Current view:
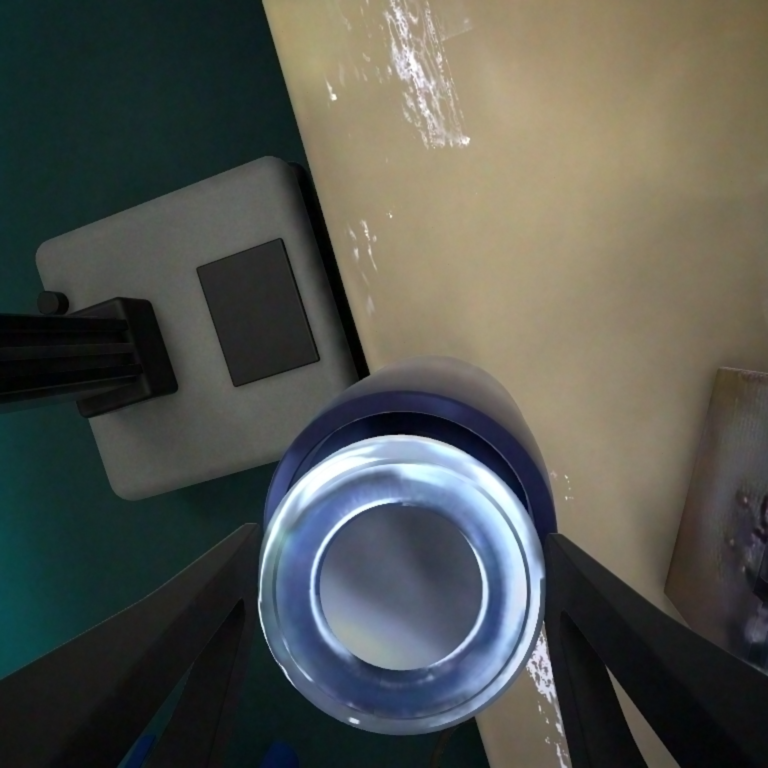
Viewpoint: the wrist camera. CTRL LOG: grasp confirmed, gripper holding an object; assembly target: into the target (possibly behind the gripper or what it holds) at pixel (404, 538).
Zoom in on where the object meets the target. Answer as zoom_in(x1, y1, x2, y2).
zoom_in(190, 328, 630, 768)
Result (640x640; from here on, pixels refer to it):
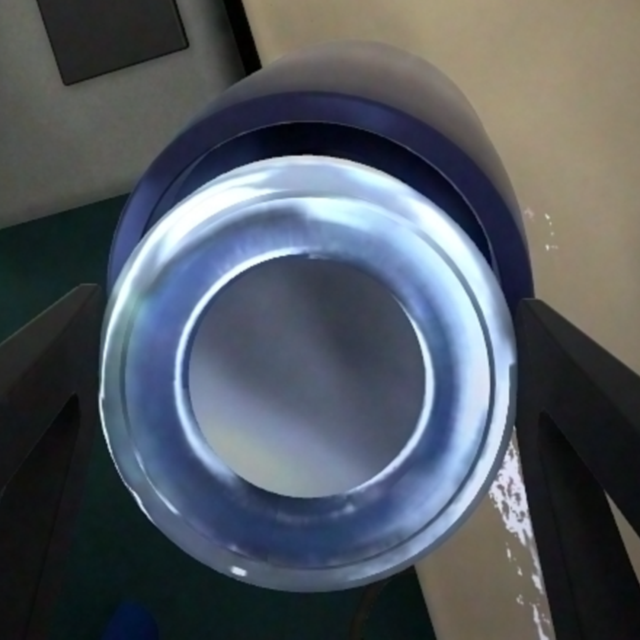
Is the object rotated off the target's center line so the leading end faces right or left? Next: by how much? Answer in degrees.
5 degrees left
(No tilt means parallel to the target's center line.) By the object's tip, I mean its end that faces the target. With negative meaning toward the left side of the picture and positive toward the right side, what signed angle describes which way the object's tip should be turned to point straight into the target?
+5°
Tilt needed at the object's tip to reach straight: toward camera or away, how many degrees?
Toward, 10°
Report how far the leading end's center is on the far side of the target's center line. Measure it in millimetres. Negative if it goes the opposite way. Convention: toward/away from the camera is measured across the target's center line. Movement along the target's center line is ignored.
3
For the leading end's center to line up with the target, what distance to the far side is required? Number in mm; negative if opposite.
-3
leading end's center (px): (305, 347)
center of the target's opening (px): (312, 305)
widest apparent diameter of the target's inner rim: 376 px
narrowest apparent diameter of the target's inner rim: 352 px
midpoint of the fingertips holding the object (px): (307, 324)
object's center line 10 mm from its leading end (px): (306, 367)
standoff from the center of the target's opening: 8 mm
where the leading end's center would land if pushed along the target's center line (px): (311, 325)
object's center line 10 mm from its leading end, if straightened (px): (297, 376)
